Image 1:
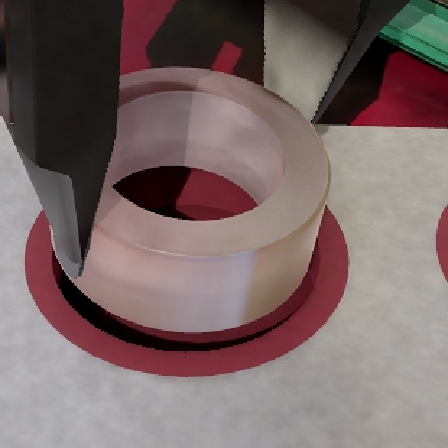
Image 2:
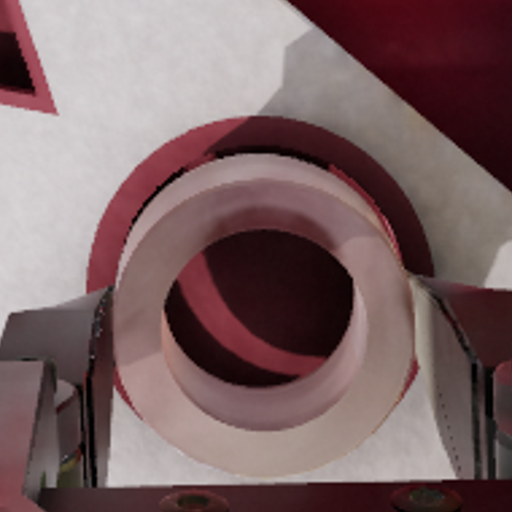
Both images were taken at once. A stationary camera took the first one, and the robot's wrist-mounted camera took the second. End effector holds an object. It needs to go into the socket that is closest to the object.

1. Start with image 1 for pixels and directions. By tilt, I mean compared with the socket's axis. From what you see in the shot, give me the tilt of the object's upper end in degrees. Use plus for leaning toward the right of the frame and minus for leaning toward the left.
5°
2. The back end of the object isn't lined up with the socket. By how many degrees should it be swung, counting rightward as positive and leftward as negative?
-5°
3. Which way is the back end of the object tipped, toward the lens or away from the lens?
Toward the lens
